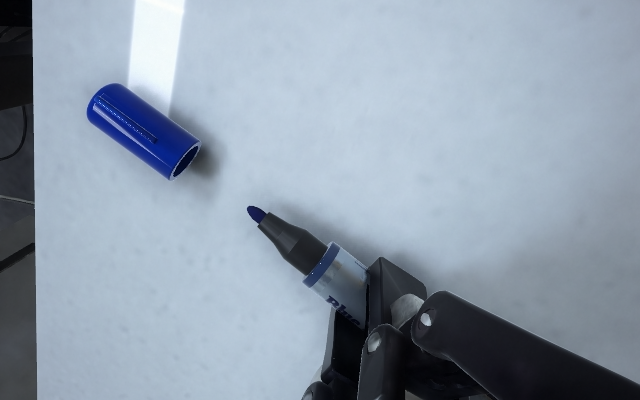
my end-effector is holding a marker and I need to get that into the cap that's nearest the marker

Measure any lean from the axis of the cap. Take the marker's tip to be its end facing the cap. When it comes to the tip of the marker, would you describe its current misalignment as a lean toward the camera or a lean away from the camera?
Away

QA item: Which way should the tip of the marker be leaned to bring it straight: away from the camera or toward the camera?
The tip should be leaned 3.9° toward the camera.

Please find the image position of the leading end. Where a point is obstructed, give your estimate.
(247, 206)

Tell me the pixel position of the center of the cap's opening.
(185, 161)

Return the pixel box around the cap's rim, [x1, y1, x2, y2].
[173, 145, 198, 176]

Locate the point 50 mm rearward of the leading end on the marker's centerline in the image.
(359, 294)

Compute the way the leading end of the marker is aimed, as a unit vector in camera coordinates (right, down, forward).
[-0.78, -0.62, -0.03]

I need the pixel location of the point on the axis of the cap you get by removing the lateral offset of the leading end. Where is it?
(247, 206)

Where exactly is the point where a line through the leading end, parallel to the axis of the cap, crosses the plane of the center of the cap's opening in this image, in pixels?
(183, 160)
